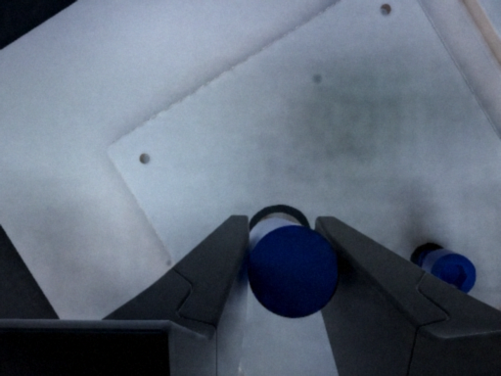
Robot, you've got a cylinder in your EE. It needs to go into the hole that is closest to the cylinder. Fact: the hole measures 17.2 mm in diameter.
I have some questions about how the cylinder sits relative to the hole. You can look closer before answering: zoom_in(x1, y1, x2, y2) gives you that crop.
zoom_in(180, 190, 360, 370)
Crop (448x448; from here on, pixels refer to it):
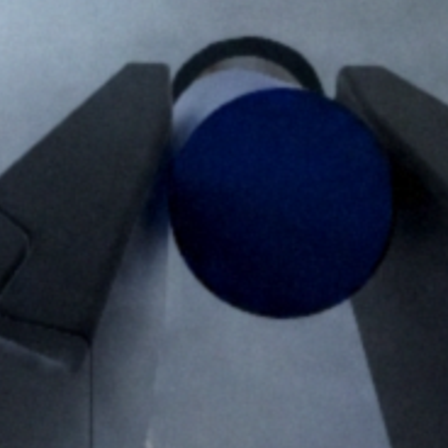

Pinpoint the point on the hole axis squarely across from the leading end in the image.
(251, 149)

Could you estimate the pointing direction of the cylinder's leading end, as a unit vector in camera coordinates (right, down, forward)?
[-0.01, 0.04, 1.00]

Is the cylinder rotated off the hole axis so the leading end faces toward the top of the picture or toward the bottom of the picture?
down

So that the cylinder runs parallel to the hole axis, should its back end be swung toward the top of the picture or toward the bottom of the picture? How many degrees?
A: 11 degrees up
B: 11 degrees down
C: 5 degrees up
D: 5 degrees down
D

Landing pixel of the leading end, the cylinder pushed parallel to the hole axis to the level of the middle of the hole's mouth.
(232, 113)

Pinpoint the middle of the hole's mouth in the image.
(245, 121)

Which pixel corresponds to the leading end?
(236, 140)

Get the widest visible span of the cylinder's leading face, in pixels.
144

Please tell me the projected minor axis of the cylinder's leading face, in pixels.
142

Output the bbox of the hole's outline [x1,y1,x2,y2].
[180, 55, 311, 186]

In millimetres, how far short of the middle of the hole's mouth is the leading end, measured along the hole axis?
Hard to tell when looking along the axis: about 17 to 33 mm. A look from the side would settle it.

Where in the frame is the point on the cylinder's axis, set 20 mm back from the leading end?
(249, 158)

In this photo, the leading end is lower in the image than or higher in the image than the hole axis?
higher

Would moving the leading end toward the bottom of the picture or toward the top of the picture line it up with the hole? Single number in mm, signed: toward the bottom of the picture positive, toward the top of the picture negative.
1.0

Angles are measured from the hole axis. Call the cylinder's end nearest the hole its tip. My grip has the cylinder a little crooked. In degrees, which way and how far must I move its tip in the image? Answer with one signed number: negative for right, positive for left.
-2°

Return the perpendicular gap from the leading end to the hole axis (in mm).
2.0
